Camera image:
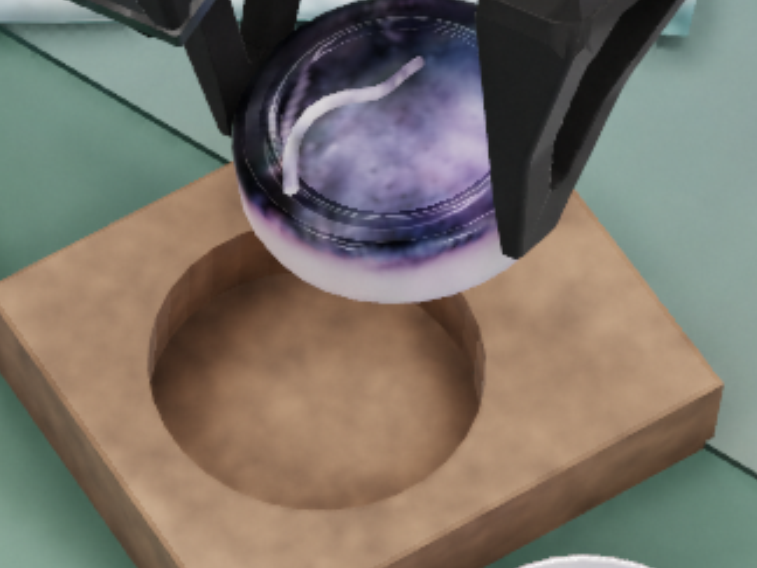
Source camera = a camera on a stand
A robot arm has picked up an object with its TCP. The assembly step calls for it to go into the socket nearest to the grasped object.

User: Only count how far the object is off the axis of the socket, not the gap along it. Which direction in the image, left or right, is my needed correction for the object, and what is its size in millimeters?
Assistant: Left, 14.3 mm
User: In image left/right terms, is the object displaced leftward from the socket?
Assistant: No
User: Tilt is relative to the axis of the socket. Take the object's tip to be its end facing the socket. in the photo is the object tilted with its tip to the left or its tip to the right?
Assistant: right
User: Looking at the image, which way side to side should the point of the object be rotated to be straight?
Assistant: Left
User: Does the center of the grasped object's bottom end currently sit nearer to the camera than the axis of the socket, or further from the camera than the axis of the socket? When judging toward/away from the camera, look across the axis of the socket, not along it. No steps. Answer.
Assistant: further
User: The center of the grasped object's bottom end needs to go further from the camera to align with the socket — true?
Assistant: no
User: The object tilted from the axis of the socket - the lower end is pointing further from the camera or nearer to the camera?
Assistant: nearer
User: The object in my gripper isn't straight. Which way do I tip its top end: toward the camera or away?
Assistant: Toward the camera.
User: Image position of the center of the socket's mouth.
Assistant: (316, 363)
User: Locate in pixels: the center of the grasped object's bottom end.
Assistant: (407, 174)
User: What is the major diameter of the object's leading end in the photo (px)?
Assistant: 325 px
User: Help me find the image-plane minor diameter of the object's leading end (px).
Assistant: 253 px
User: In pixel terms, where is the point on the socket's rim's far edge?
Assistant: (329, 220)
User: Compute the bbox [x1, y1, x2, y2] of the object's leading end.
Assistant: [246, 48, 568, 303]
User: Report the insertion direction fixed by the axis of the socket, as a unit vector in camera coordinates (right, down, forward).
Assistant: [-0.03, 0.48, 0.88]
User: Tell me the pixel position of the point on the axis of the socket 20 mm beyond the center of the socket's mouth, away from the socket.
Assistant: (320, 310)
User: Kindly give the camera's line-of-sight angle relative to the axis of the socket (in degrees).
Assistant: 31.2 deg
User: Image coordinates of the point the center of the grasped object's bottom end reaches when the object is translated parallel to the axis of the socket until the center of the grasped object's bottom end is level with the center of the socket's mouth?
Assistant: (392, 326)
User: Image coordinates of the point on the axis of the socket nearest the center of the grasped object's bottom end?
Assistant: (328, 211)
